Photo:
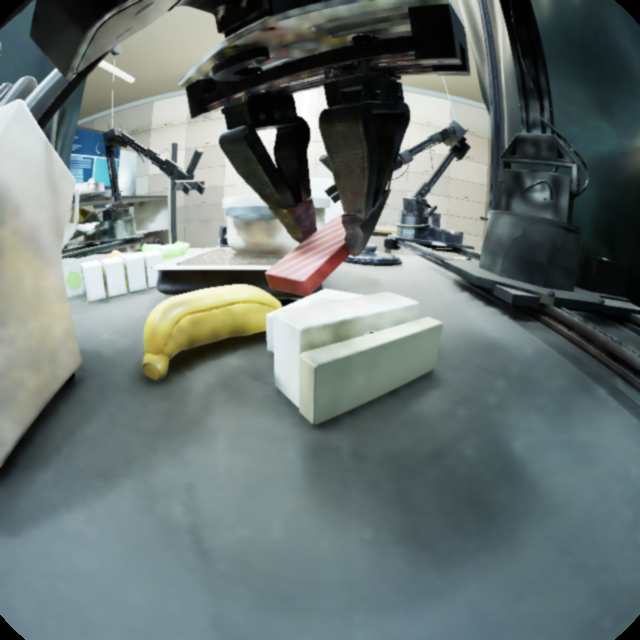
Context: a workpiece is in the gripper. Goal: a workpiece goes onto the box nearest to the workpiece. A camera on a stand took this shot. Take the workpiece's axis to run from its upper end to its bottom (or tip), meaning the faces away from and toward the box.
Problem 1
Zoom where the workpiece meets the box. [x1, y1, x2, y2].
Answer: [260, 190, 410, 340]
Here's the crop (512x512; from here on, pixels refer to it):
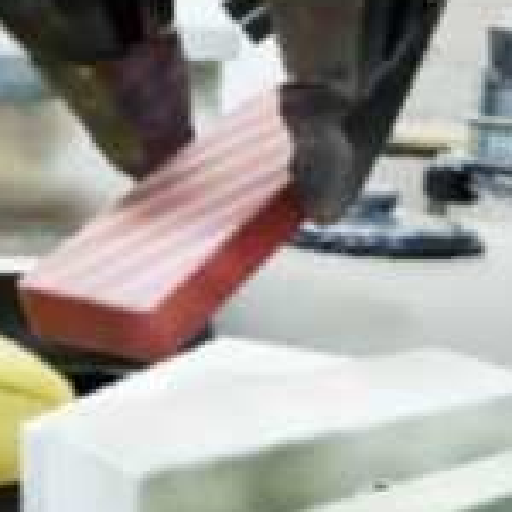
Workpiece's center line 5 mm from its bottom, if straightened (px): (233, 191)
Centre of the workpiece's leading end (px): (232, 221)
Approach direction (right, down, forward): [-0.04, 0.94, 0.34]
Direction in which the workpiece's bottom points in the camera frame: [0.18, 0.75, 0.64]
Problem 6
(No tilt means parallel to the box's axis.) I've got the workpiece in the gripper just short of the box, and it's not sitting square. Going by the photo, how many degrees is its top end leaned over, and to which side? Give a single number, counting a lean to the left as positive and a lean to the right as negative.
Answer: 12°
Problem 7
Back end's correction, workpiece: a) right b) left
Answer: a
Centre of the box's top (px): (222, 383)
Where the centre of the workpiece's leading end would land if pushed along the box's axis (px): (224, 389)
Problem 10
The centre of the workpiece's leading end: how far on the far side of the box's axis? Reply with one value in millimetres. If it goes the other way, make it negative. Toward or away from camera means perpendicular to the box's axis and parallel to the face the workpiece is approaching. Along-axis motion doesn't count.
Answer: -3
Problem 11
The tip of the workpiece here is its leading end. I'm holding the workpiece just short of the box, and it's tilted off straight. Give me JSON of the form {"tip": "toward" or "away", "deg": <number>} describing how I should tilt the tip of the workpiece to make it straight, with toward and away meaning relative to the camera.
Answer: {"tip": "toward", "deg": 21}
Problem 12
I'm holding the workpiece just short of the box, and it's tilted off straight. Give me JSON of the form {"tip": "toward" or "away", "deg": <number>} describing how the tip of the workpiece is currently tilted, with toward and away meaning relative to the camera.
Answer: {"tip": "away", "deg": 21}
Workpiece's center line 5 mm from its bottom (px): (227, 195)
